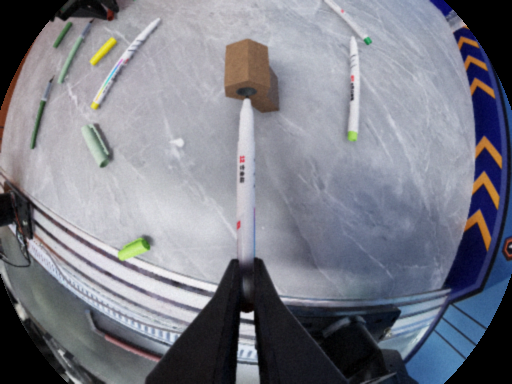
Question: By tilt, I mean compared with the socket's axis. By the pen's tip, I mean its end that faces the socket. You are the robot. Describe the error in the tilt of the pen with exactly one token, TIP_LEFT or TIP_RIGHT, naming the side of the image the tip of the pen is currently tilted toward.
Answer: TIP_RIGHT

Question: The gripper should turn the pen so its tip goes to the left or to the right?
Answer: So the tip goes to the left.

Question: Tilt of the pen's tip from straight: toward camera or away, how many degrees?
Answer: Away, 11.1°

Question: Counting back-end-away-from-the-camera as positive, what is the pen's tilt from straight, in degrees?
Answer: -11.1 degrees

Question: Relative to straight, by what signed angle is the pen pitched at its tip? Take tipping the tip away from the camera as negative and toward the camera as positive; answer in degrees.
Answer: -11.1°

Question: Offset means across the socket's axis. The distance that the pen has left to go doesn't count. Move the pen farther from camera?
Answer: No
